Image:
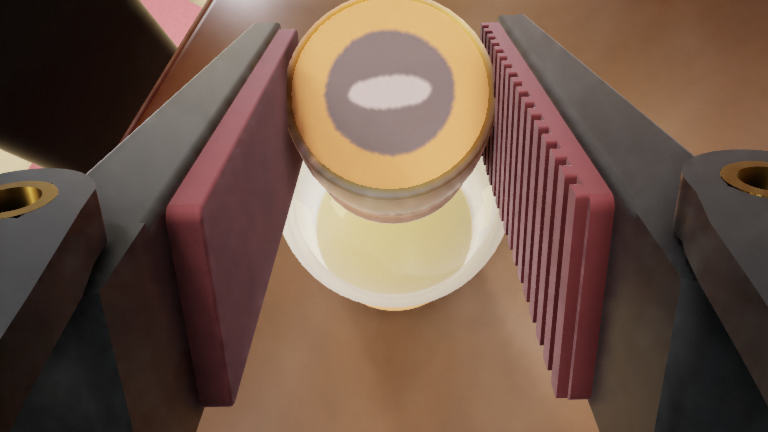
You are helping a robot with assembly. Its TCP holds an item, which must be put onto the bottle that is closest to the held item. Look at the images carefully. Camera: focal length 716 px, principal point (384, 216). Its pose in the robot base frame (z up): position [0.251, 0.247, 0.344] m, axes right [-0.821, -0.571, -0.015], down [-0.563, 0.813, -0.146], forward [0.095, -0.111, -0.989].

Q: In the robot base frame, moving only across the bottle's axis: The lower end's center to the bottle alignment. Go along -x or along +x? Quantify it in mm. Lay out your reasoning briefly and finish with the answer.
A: Move right ≈ 0.1 mm, along [-0.82, -0.57, 0.00]
Move toward the bottom of the picture ≈ -4.3 mm, along [-0.57, 0.82, 0.00]
x: 0.1 × -0.82 + -4.3 × -0.57 = 2.4 mm
Answer: +x, 2.4 mm
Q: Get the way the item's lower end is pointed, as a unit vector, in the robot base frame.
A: [0.00, -0.02, -1.00]
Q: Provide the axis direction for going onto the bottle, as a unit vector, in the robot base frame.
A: [0.00, 0.00, -1.00]
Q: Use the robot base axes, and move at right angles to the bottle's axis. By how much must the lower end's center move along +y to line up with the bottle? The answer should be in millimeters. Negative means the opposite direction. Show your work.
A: Move right ≈ 0.1 mm, along [-0.82, -0.57, 0.00]
Move toward the bottom of the picture ≈ -4.3 mm, along [-0.57, 0.82, 0.00]
y: 0.1 × -0.57 + -4.3 × 0.82 = -3.6 mm
Answer: -3.6
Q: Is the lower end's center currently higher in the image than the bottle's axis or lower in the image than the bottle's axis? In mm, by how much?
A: Lower, 4.3 mm
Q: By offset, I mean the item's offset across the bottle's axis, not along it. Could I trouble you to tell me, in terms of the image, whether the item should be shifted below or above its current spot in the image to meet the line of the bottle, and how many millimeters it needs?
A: Above, 4.3 mm
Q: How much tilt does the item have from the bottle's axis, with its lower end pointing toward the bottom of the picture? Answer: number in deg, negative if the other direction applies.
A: -1
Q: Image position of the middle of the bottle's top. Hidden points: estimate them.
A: (392, 136)
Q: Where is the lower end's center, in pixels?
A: (391, 117)
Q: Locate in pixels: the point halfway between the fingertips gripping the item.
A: (390, 89)
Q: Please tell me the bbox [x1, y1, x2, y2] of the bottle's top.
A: [313, 60, 471, 214]
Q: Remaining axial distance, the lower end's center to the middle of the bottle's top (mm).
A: Hard to tell from nearly end-on: roughly 18 to 34 mm. A look from the side would settle it.
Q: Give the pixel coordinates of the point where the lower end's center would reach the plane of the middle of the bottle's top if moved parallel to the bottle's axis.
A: (391, 156)
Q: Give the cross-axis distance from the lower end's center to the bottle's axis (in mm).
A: 4.3 mm
